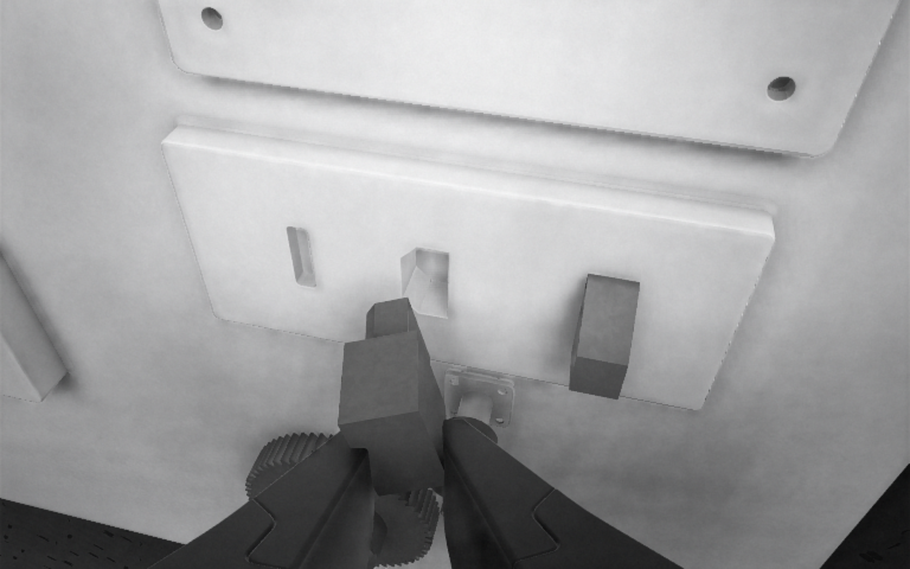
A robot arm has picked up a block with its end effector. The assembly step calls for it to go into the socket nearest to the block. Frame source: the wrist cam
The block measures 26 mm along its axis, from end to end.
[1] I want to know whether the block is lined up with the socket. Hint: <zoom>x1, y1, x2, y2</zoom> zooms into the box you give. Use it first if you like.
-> <zoom>140, 160, 530, 550</zoom>
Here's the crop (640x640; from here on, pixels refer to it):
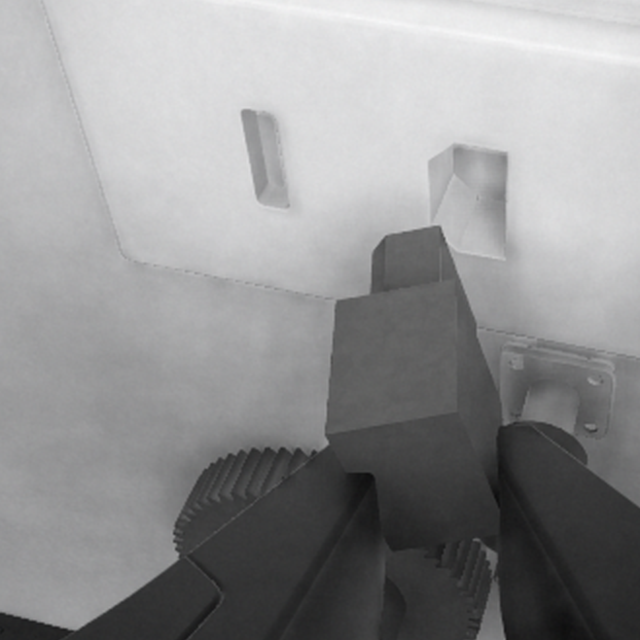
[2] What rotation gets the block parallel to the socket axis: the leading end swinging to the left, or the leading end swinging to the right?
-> right
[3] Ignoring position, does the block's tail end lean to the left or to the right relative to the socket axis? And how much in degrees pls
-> right, 15.8°
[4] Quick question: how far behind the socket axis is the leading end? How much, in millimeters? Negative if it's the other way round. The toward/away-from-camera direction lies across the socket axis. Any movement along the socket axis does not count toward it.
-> -6.0
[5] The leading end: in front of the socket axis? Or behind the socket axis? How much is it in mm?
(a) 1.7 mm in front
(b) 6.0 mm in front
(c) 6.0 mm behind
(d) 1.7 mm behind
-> b
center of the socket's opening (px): (469, 203)
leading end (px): (423, 283)
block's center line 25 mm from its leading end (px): (422, 477)
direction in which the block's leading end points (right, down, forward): [-0.06, -0.69, 0.72]
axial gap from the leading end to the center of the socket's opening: 20.1 mm
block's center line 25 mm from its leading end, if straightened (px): (348, 470)
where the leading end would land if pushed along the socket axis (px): (470, 167)
